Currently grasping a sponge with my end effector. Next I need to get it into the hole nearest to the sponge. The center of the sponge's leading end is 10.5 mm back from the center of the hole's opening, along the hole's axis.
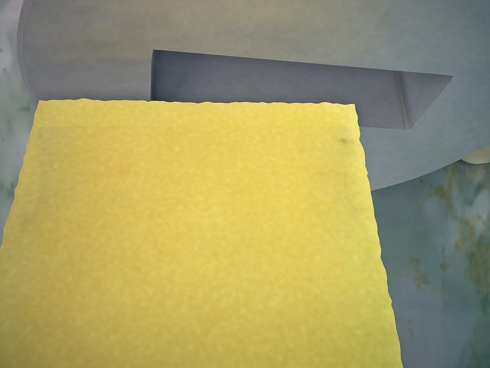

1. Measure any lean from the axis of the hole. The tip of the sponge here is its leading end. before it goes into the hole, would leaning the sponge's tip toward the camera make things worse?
no
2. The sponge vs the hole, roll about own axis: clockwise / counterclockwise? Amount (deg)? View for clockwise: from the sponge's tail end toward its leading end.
7 deg counterclockwise
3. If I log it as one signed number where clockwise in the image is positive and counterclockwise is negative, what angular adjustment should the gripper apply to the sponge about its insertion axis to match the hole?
7°
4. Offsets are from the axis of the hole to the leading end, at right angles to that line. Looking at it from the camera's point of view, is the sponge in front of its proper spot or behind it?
front
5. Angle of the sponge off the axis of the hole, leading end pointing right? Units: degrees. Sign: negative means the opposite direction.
0
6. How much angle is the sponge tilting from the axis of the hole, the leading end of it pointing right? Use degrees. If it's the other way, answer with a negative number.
0
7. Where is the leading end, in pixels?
(201, 130)
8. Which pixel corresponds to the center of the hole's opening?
(297, 94)
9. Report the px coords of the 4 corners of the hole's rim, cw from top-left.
(152, 48), (454, 75), (411, 130), (148, 111)
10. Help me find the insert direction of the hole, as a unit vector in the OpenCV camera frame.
[-0.05, -0.89, 0.46]
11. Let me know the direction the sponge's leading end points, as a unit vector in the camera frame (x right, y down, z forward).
[-0.04, -0.82, 0.57]
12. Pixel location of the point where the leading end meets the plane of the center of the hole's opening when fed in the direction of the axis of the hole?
(201, 92)
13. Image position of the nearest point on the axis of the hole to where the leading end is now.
(300, 131)
